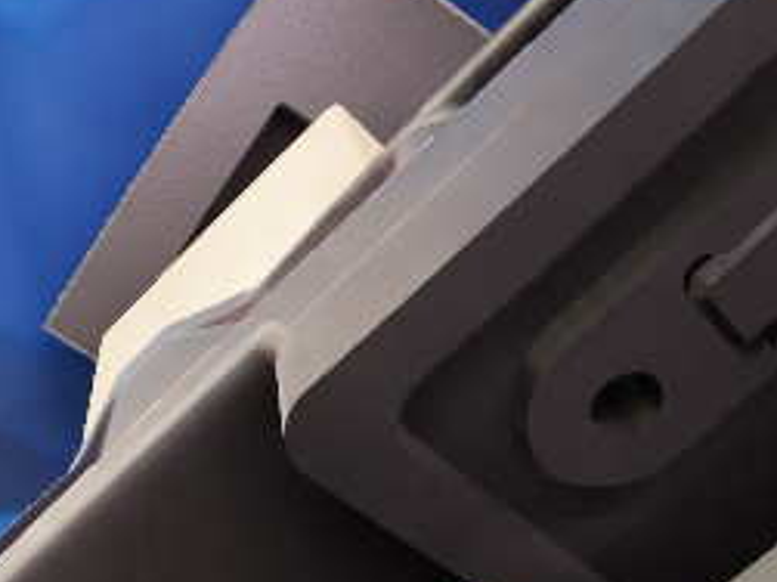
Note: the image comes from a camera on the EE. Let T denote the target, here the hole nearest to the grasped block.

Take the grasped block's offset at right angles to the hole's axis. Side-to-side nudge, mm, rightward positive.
3.3 mm
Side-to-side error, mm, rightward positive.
-3.3 mm
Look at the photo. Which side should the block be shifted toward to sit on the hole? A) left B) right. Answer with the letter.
B
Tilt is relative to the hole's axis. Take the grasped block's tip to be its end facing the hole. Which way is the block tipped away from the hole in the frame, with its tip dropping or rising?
rising
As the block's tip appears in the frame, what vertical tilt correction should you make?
Tip tilted down
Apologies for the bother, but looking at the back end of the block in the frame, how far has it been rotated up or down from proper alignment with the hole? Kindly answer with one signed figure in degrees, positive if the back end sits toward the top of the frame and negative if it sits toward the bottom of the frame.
-14°
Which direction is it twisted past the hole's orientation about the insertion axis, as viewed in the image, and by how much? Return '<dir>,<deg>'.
clockwise,9
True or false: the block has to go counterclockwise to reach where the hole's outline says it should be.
True.
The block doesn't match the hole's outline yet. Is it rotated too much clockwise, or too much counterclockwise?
It's rotated too much clockwise.
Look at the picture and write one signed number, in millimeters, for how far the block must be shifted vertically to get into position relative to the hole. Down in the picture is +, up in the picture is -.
+3.2 mm
